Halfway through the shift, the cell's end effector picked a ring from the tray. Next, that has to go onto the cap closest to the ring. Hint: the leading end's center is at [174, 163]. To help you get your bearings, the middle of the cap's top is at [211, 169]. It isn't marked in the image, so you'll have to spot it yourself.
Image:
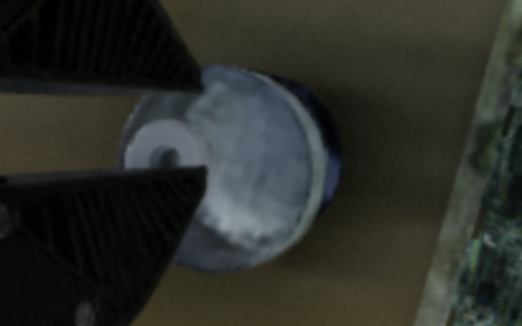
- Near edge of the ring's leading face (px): [216, 164]
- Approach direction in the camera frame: [0.16, -0.06, 0.99]
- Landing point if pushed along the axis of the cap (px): [243, 165]
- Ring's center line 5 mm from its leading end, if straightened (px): [161, 163]

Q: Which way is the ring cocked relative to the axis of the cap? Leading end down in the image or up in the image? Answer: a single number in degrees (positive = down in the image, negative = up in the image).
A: 5

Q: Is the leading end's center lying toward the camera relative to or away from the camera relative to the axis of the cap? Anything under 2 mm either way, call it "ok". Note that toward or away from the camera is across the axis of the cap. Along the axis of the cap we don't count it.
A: Toward

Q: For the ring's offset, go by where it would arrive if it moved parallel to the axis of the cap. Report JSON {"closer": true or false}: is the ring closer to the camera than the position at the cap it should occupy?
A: {"closer": true}
